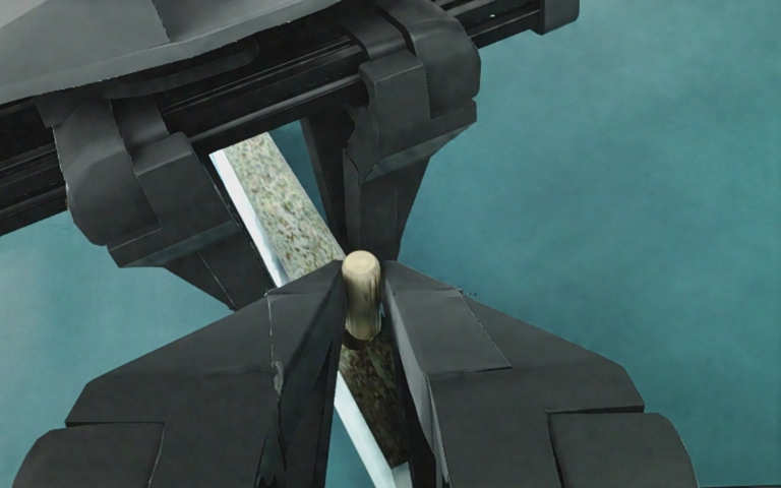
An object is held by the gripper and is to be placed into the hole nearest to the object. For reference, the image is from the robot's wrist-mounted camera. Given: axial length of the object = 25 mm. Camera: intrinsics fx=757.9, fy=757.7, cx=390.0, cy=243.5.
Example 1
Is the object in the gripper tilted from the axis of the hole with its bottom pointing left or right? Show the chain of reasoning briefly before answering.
Bottom at (364, 329)
20 mm back along its center line: (361, 275)
If it were straight, that would be at (348, 270)
The difference has a component of 11.3 px right
At about 4.71 px/mm, that's 11.3 / 4.71 = 2.4 mm
Its top leans asin(2.4 / 20) = 7° that way, so its bottom points left
=> left
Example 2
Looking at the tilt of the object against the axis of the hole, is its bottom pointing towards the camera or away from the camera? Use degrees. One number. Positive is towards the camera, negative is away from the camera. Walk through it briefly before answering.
Bottom at (364, 329)
20 mm back along its center line: (361, 275)
If it were straight, that would be at (348, 270)
The difference has a component of 7.3 px towards the camera
At about 3.33 px/mm, that's 7.3 / 3.33 = 2.2 mm
Its top leans asin(2.2 / 20) = 6° that way, so its bottom points away from the camera
=> -6
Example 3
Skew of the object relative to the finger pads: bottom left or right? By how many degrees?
0°
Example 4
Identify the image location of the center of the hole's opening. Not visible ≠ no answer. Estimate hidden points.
(358, 335)
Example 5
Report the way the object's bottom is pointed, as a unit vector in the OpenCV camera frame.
[0.00, 0.66, 0.75]
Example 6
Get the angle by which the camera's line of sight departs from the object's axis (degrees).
35°
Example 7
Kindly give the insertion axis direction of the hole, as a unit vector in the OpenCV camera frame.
[0.15, 0.71, 0.69]
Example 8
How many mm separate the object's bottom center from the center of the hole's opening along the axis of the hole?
1.4 mm
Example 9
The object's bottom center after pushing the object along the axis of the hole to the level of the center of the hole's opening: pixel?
(365, 333)
